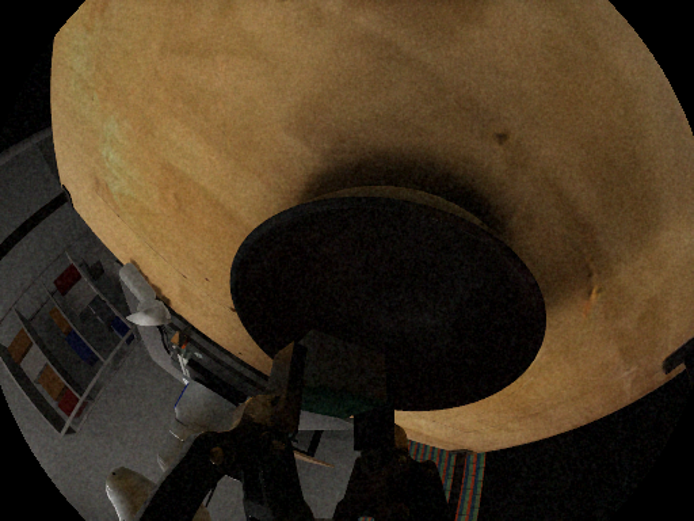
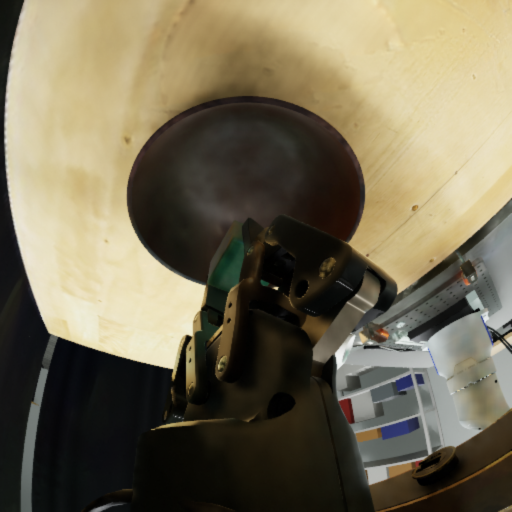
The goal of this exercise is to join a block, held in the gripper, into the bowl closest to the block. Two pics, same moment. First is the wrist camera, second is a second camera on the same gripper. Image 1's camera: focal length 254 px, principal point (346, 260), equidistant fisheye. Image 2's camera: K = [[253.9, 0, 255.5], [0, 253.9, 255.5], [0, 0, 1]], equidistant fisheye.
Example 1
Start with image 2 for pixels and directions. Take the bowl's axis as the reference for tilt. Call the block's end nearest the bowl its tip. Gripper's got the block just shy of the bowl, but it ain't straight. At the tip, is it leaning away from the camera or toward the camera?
Away
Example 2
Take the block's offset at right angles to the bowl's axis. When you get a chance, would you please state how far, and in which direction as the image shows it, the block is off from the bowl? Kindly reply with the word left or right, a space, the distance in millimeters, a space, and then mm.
left 2 mm
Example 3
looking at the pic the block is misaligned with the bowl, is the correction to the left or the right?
to the right
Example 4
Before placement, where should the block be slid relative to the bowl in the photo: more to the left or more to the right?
It should be slid more to the right.
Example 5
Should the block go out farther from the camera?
No
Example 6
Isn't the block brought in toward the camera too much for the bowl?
No
